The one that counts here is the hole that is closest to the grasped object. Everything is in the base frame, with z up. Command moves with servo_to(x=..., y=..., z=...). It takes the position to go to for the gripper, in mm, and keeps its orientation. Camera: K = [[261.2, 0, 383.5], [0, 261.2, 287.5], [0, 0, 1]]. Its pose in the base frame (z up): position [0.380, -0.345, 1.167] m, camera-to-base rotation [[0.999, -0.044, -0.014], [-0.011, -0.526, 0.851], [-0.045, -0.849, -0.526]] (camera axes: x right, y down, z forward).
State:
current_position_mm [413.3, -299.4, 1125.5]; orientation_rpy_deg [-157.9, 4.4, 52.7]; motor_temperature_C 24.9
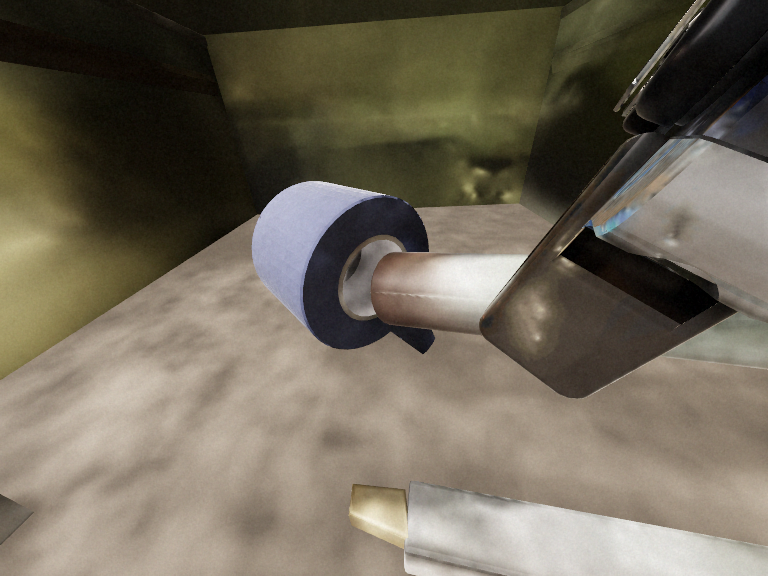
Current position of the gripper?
[413.3, -299.4, 1125.5]
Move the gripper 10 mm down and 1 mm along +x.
servo_to(x=414.3, y=-299.4, z=1115.5)
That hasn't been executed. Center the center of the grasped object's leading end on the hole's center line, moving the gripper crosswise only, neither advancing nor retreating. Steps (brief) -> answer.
Now at [413.3, -299.4, 1125.5]
Move by [-2.3, -2.0, 2.5]
x: 413.3 - 2.3 = 411.0
y: -299.4 - 2.0 = -301.4
z: 1125.5 + 2.5 = 1128.0
=> servo_to(x=411.0, y=-301.4, z=1128.0)
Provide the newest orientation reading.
[-157.9, 4.4, 52.7]
